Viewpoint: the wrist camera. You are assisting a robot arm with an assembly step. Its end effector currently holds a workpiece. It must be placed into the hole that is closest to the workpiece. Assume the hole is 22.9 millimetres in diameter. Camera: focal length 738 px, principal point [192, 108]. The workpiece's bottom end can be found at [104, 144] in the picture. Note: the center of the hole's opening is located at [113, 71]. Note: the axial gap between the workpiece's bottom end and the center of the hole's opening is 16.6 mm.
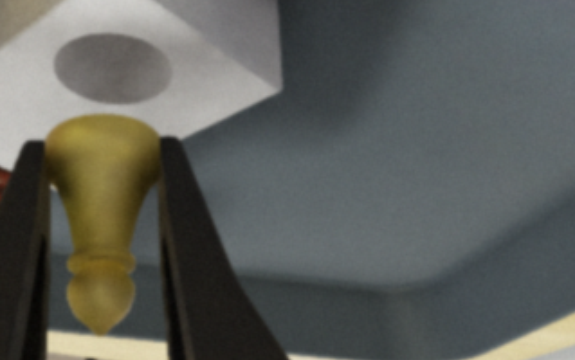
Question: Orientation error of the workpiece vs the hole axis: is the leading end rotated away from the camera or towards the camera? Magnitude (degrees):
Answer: 1° away
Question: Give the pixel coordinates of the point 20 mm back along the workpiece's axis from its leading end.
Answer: [102, 248]
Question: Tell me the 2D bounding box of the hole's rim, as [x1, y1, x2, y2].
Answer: [53, 33, 172, 104]
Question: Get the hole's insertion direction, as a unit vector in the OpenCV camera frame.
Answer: [0.02, -0.83, 0.56]
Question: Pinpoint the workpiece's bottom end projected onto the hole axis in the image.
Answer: [105, 145]
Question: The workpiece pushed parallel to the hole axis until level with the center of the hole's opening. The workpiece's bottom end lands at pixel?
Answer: [111, 70]
